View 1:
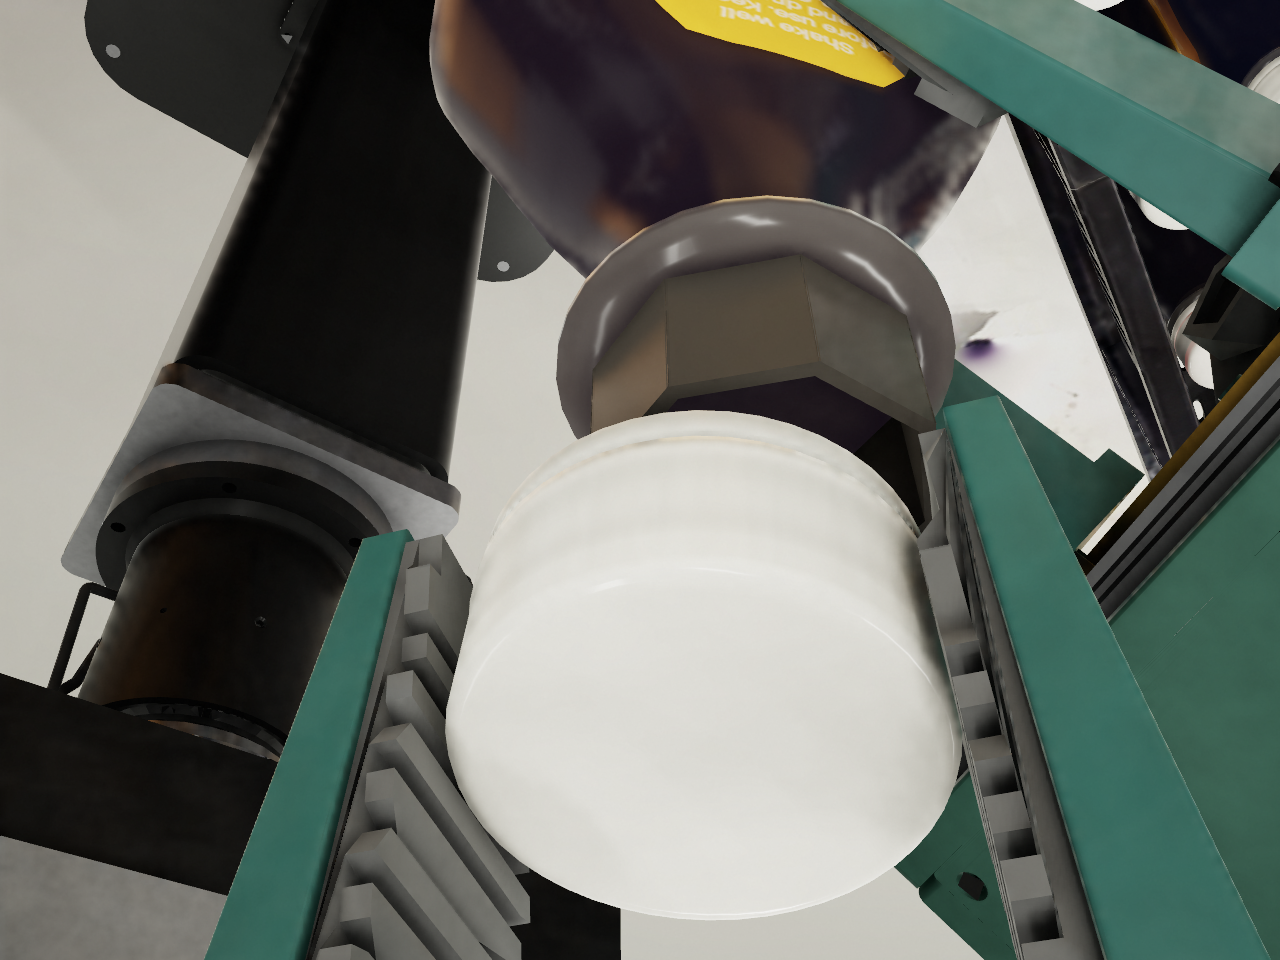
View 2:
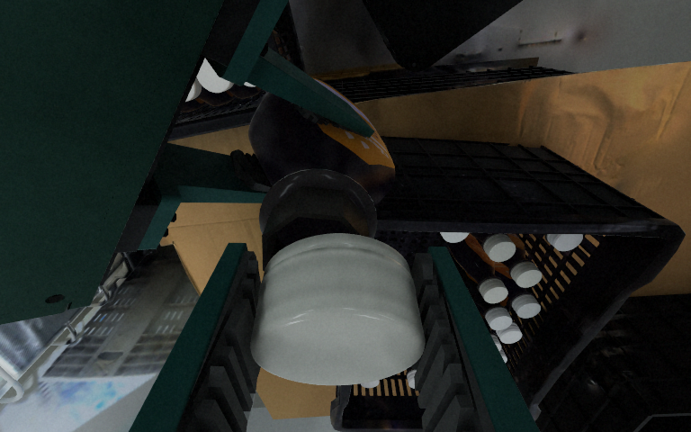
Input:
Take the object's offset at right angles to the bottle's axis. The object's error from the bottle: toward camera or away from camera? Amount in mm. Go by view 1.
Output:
Away from camera, 1.1 mm.
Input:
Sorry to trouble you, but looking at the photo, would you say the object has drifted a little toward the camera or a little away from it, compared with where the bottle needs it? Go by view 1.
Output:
away
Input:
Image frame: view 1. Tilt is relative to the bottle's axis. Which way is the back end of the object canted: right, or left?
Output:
It's canted left.
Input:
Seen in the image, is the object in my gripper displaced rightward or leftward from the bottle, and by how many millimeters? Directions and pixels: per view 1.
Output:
Leftward, 6.1 mm
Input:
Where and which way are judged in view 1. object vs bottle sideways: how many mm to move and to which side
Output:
6.1 mm, right
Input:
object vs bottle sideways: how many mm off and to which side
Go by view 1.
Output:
6.1 mm, left
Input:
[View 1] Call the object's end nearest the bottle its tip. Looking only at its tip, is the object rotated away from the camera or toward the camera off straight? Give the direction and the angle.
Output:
Away from the camera, 10.6°
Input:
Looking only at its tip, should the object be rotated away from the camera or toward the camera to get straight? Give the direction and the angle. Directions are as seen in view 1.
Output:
Toward the camera, 10.6°
